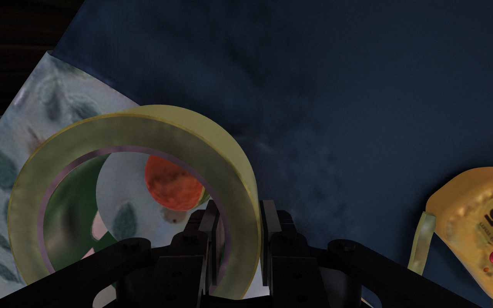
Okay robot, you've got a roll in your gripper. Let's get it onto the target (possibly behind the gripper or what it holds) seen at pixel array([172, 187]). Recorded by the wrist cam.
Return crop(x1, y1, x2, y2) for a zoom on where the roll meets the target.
crop(10, 38, 280, 308)
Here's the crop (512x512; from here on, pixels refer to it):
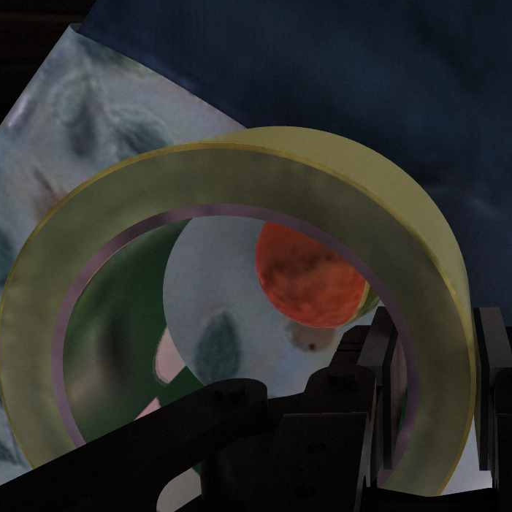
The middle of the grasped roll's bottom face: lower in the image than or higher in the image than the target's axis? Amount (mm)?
0.0 mm
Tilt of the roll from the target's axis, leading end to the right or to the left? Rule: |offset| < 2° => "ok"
Left
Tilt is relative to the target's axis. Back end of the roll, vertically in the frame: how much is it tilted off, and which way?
4°, up
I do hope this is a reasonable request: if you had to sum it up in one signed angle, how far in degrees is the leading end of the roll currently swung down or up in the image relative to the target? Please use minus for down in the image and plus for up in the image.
-4°
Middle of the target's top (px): (308, 283)
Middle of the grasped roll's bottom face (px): (291, 306)
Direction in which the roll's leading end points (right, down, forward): [0.01, -0.22, 0.98]
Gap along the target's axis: 17.7 mm
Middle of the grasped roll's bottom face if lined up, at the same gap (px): (291, 306)
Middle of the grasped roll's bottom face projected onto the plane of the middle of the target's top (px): (308, 283)
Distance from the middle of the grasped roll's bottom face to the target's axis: 0.0 mm
